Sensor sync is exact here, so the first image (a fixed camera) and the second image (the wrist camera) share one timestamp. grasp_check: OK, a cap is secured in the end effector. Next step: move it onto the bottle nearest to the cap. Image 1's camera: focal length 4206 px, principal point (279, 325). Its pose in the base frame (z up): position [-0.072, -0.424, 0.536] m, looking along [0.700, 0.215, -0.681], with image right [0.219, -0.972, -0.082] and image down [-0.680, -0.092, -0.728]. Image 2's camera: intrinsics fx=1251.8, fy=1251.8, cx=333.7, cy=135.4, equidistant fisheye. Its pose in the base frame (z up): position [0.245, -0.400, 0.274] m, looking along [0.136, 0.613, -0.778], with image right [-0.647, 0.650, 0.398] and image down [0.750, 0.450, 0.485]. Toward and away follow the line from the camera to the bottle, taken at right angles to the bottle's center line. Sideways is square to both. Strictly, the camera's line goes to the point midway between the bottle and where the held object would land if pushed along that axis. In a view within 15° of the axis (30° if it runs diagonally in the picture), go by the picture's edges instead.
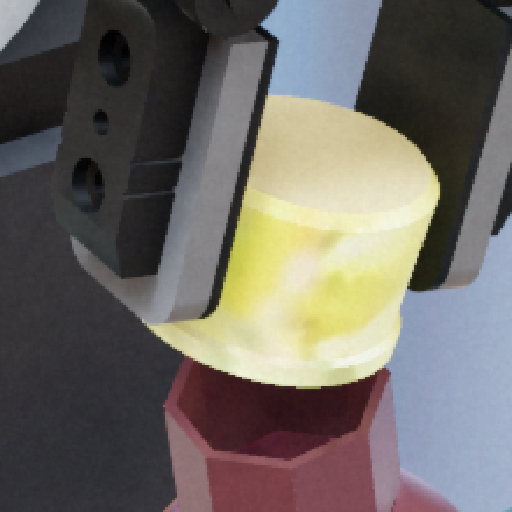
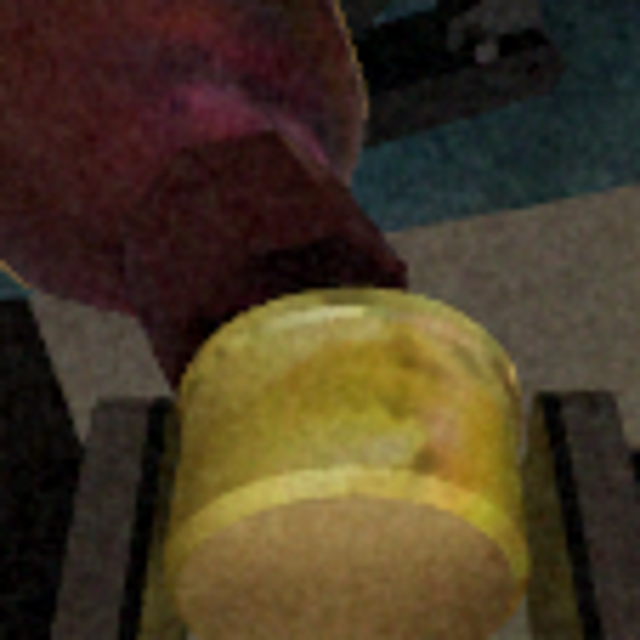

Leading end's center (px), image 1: (260, 314)
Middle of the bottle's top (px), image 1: (276, 388)
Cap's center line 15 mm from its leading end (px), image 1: (292, 208)
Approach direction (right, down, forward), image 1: [0.08, 0.73, 0.68]
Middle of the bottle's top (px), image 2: (293, 334)
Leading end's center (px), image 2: (349, 412)
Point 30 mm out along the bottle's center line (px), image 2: (422, 538)
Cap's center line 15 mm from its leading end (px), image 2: (351, 530)
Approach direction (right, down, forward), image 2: [-0.40, -0.49, 0.78]
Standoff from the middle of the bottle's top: 12.5 mm
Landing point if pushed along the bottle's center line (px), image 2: (300, 335)
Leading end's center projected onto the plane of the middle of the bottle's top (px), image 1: (269, 390)
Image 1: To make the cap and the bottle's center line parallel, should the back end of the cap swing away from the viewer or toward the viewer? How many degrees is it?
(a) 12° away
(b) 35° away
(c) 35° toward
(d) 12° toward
d
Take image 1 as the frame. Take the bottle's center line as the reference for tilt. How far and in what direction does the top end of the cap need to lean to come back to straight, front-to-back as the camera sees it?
12° toward the camera
